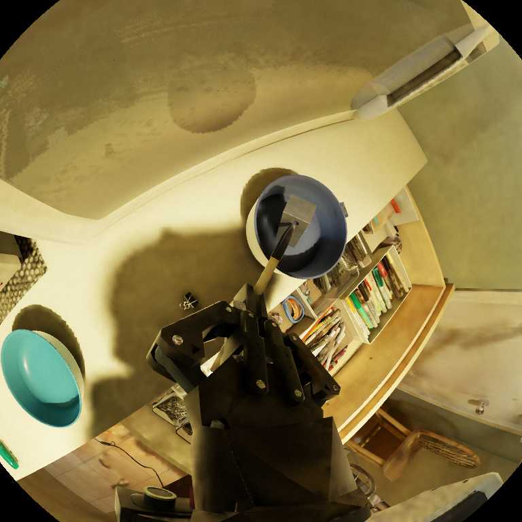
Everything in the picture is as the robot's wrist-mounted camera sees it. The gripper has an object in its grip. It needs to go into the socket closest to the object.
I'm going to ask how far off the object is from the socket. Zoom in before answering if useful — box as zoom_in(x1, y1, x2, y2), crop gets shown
zoom_in(220, 180, 320, 280)
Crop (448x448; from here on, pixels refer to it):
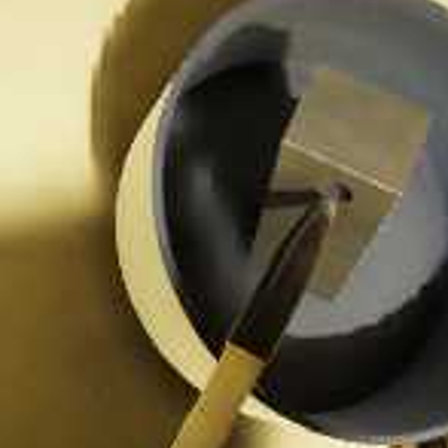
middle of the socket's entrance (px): (330, 188)
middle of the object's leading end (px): (328, 199)
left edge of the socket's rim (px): (309, 178)
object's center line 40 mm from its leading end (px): (231, 382)
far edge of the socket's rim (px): (327, 196)
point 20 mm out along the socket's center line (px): (290, 278)
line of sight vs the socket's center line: 66.8°
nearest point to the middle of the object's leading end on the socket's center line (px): (327, 195)
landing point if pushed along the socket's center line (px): (330, 192)
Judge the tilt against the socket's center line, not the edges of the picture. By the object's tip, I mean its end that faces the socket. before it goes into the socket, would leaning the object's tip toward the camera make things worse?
yes
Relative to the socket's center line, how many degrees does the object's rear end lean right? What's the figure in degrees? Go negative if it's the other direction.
-3.5
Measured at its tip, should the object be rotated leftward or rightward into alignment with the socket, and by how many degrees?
Leftward, 3.5°
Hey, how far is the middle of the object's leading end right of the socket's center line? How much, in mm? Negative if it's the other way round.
0
